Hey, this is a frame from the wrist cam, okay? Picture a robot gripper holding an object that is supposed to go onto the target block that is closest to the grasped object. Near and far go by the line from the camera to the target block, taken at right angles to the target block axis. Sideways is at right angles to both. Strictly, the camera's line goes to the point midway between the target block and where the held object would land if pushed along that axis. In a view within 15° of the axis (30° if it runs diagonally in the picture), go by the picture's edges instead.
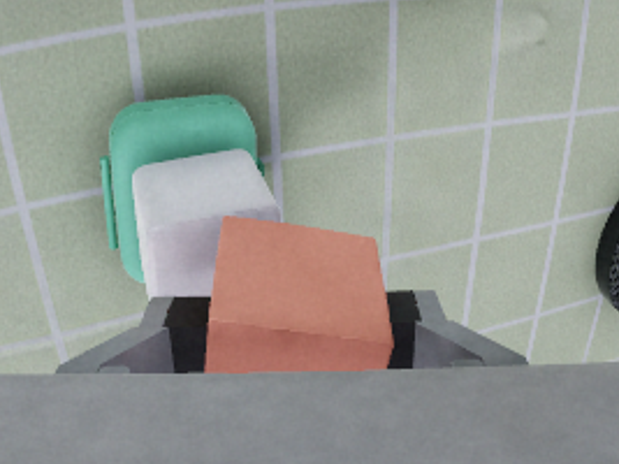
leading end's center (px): (289,286)
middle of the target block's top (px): (217,274)
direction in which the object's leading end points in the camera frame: [0.02, -0.66, 0.75]
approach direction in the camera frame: [-0.34, -0.56, 0.76]
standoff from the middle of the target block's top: 11 mm
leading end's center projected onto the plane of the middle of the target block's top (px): (275,263)

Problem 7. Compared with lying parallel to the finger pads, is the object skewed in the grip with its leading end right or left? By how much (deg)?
right, 1 deg

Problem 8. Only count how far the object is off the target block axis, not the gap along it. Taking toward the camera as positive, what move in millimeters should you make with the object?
6 mm

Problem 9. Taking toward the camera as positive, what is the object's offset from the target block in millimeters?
-6 mm

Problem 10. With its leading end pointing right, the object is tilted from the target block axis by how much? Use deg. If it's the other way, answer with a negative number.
21

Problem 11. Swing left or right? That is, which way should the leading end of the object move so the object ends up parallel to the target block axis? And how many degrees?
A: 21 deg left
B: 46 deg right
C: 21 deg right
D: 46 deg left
A

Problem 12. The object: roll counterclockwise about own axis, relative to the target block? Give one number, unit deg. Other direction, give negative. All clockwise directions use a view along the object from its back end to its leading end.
-8

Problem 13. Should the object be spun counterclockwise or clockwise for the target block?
Counterclockwise

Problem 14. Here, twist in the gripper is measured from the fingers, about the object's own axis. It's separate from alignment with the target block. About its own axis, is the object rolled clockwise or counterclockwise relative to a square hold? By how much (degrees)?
clockwise, 10 deg
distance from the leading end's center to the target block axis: 15 mm
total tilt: 22 deg
